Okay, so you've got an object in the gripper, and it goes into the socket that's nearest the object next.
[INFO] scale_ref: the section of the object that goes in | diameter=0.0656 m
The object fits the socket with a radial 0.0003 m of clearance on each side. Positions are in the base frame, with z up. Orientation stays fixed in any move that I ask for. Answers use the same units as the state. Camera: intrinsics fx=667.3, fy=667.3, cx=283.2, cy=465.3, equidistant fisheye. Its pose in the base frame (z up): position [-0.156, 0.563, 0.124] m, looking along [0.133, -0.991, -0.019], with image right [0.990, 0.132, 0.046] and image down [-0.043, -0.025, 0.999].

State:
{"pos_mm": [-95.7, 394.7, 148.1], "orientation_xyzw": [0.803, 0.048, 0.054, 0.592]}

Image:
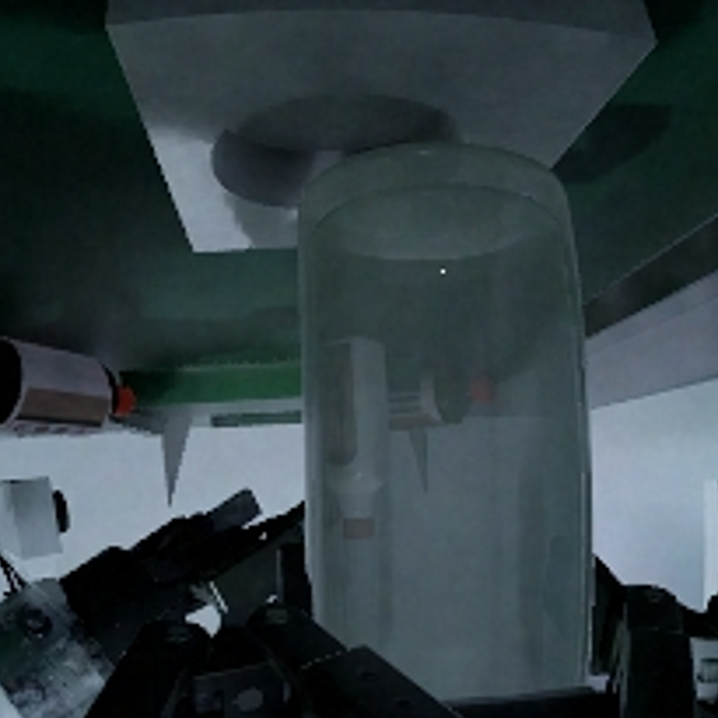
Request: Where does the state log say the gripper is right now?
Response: [-95.7, 394.7, 148.1]
